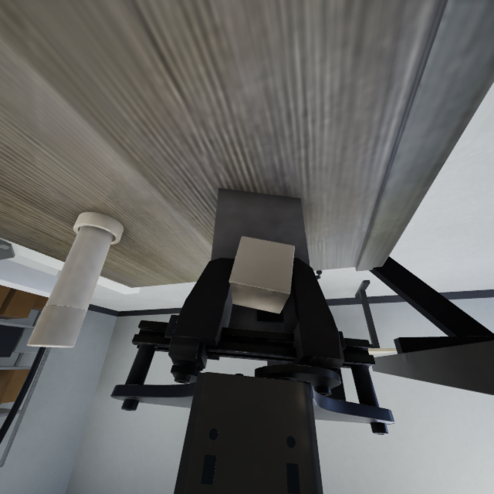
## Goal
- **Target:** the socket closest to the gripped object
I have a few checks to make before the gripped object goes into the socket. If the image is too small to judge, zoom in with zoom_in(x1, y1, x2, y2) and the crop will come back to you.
zoom_in(140, 180, 340, 380)
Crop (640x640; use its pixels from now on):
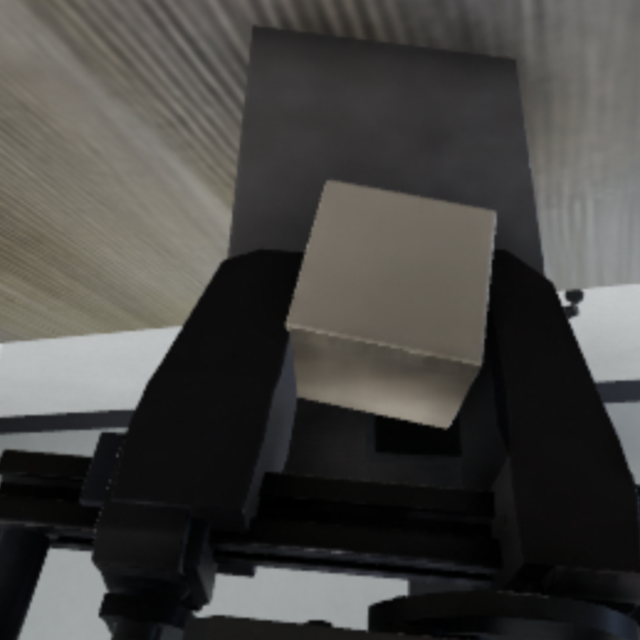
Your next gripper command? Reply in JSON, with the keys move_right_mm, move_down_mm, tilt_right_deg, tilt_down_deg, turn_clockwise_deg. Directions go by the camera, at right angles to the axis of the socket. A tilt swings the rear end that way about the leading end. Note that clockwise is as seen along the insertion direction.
{"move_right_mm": 16.5, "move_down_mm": 3.5, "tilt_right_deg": 7, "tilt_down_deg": 6, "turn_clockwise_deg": -11}
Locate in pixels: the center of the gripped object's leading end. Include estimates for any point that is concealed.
(382, 342)
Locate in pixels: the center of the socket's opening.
(452, 375)
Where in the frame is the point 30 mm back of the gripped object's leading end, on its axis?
(398, 264)
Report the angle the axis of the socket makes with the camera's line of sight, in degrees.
23°
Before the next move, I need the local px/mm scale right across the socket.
4.7
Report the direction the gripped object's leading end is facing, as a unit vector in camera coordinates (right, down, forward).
[-0.04, 0.56, 0.83]
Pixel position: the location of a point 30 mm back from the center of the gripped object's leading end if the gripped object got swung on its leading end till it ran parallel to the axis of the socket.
(422, 283)
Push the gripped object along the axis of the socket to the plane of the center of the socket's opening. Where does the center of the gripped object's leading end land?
(373, 355)
